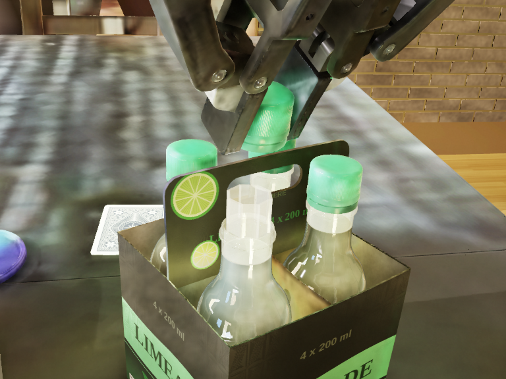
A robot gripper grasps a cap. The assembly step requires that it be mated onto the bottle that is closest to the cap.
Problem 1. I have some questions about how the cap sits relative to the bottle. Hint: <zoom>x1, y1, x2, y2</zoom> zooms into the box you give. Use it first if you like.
<zoom>150, 70, 310, 230</zoom>
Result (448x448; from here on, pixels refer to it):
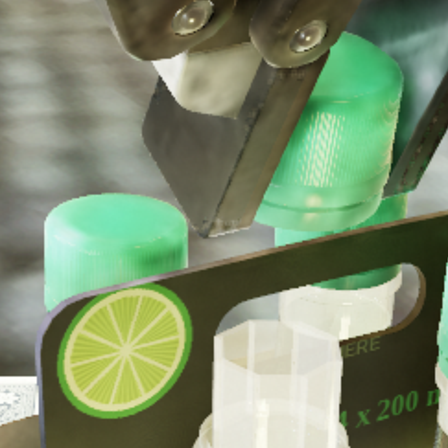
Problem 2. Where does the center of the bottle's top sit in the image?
(277, 348)
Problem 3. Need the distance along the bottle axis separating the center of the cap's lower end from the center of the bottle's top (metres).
0.028 m
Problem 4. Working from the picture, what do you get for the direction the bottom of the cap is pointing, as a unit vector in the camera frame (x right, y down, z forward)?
[-0.13, 0.81, 0.57]
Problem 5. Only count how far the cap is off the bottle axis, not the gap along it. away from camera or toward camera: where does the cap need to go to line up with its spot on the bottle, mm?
away from camera, 1 mm
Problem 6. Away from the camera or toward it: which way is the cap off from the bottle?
toward
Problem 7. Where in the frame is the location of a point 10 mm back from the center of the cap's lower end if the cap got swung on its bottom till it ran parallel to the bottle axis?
(299, 122)
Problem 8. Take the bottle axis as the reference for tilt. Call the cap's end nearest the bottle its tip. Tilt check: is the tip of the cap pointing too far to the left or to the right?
left
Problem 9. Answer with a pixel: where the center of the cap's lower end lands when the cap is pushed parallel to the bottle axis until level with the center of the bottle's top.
(287, 353)
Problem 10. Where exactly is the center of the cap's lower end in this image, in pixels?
(295, 187)
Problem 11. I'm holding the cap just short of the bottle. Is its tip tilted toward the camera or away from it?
Away from the camera.
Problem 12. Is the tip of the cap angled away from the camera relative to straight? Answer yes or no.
yes
